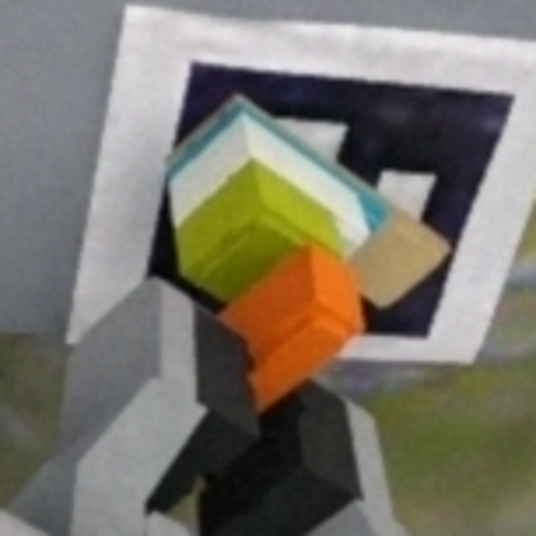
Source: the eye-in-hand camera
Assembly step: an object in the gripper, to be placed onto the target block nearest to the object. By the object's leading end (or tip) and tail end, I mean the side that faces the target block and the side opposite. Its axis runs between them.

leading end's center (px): [245, 325]

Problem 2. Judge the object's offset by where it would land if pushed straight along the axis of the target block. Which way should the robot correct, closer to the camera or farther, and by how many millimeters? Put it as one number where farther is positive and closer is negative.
-2 mm

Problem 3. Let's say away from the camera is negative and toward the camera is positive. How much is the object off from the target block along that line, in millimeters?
-2 mm
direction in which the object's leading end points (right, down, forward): [-0.02, -0.51, 0.86]
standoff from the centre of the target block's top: 6 mm
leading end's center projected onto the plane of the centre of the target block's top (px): [239, 292]
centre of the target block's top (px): [266, 276]
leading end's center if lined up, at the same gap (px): [272, 308]
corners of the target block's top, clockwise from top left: [191, 284], [265, 218], [339, 268], [267, 330]
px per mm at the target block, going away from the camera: 5.7
